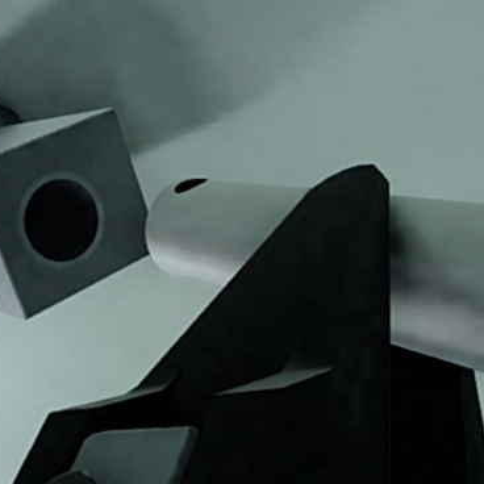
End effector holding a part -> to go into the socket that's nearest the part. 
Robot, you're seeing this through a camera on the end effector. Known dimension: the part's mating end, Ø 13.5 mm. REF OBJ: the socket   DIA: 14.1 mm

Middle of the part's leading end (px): x=188, y=228
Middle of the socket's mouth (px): x=62, y=220
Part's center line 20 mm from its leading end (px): x=284, y=246
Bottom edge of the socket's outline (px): x=59, y=261
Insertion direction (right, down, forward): [-0.55, -0.07, 0.83]
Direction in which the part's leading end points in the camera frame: [-0.49, -0.13, 0.86]
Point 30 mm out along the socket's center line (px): x=161, y=227
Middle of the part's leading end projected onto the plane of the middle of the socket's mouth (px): x=66, y=219
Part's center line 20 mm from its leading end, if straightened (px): x=294, y=235
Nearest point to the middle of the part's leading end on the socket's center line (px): x=184, y=228
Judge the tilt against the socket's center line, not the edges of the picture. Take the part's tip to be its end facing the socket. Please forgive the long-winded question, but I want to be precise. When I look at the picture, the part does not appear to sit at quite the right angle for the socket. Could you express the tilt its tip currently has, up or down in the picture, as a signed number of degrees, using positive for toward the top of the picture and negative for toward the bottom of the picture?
+4°
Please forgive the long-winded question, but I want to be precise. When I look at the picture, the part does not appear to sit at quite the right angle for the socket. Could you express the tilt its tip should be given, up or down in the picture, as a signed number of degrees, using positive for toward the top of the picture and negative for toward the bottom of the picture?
-4°
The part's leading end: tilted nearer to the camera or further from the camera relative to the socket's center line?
Further
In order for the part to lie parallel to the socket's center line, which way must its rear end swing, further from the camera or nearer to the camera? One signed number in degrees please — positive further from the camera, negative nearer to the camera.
4
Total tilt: 6 degrees
